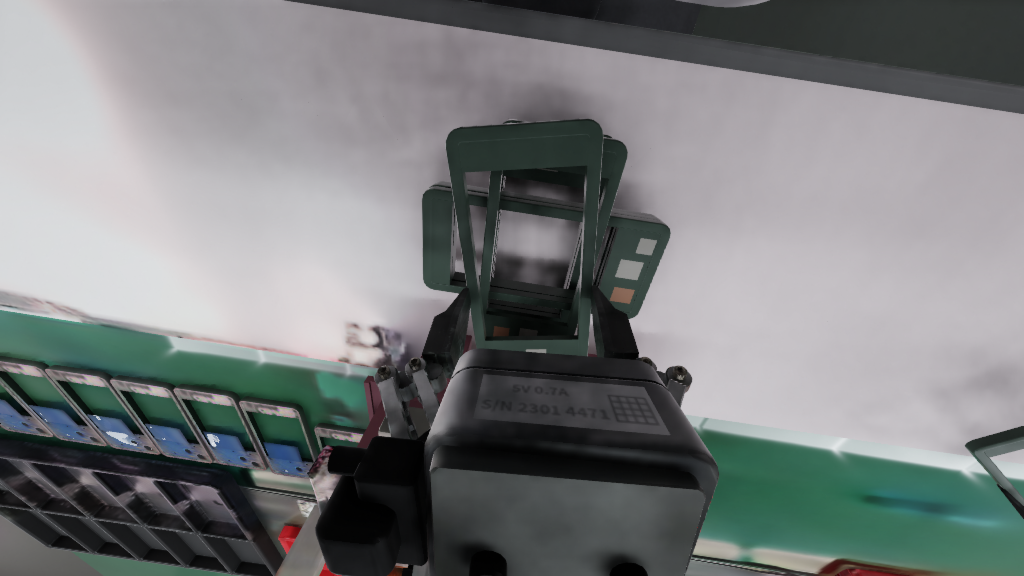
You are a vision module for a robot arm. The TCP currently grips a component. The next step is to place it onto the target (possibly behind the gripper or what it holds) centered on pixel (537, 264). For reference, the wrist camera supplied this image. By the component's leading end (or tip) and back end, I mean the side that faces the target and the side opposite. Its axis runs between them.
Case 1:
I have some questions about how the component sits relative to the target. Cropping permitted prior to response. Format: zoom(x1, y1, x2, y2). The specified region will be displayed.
zoom(300, 40, 750, 490)
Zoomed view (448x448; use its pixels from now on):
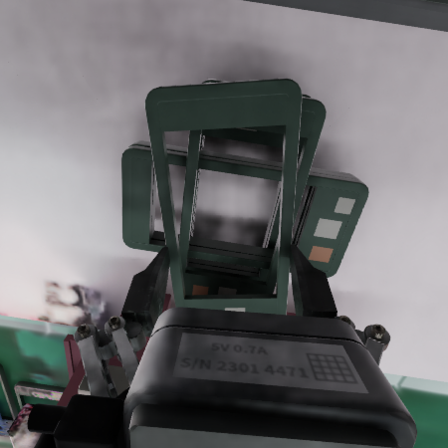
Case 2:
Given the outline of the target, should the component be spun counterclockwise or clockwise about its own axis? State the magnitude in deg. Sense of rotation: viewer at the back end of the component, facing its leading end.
Clockwise, 11 degrees
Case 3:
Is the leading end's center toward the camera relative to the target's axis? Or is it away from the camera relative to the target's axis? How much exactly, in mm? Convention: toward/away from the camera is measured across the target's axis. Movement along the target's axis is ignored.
Toward, 4.9 mm
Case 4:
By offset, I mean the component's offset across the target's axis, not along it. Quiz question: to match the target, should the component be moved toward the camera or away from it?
Away from it
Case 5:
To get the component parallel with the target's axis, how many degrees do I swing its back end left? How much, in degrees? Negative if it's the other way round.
+1
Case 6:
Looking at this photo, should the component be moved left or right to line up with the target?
It should be moved right.
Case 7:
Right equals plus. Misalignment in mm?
-5.7 mm
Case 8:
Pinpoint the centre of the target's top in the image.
(236, 223)
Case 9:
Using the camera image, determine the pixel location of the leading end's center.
(227, 231)
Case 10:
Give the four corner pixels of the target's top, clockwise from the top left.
(193, 80), (331, 101), (266, 320), (172, 306)
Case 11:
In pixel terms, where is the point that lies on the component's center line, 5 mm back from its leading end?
(227, 235)
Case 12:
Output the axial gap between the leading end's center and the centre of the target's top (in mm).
21.4 mm
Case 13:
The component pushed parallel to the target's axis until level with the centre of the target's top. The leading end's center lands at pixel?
(228, 216)
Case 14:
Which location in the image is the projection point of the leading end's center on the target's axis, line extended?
(236, 238)
